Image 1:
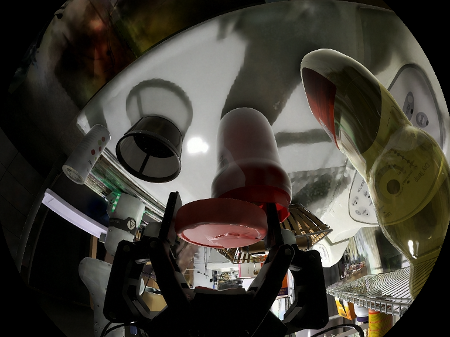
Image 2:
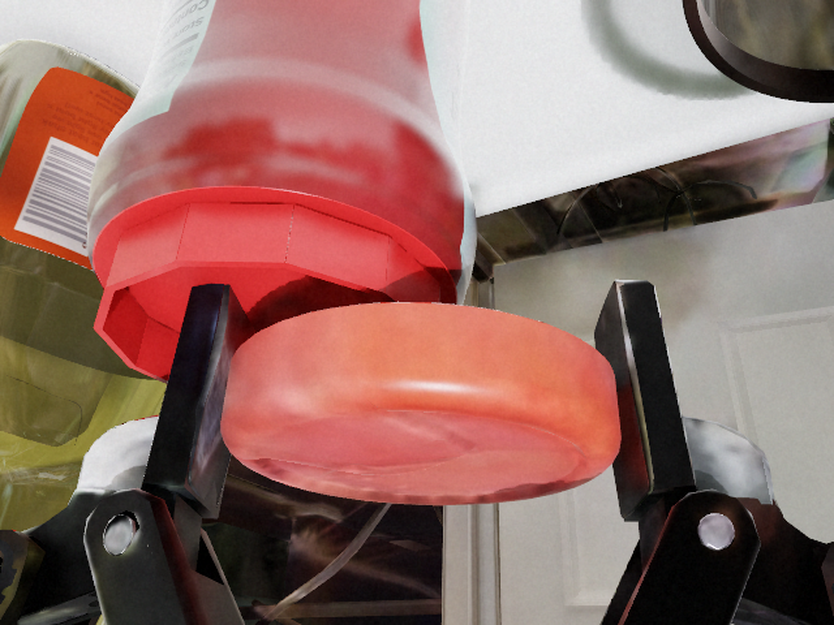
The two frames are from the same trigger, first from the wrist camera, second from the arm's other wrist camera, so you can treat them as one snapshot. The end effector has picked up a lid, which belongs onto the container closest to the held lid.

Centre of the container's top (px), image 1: [253, 219]
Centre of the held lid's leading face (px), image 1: [221, 220]
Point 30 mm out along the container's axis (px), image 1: [256, 256]
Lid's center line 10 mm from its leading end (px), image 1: [220, 233]
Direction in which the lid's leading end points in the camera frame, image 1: [0.01, -0.74, 0.67]
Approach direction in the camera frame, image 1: [0.01, -0.75, 0.66]
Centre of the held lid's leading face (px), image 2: [421, 388]
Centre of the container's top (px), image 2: [273, 353]
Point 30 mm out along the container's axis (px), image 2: [246, 531]
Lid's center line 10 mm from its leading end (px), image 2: [419, 444]
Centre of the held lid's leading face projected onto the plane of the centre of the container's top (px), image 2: [422, 367]
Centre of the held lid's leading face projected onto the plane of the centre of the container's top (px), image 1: [221, 215]
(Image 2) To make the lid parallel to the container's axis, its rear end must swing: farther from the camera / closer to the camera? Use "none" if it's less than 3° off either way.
none
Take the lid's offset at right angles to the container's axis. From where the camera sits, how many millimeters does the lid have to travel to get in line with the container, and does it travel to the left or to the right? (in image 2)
26.1 mm, to the left
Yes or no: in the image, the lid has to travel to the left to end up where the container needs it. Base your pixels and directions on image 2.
Yes
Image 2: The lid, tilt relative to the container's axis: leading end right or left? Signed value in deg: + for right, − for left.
0
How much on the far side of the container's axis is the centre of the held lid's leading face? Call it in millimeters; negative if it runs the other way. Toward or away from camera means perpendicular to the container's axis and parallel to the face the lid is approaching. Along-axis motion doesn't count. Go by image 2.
+0.7
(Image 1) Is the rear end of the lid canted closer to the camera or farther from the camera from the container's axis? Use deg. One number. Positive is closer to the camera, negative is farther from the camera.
+1
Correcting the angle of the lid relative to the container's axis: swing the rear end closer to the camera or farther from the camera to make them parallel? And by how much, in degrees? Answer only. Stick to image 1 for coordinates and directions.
Farther, 1°
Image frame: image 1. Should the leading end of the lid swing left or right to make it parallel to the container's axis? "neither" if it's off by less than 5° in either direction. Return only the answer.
neither
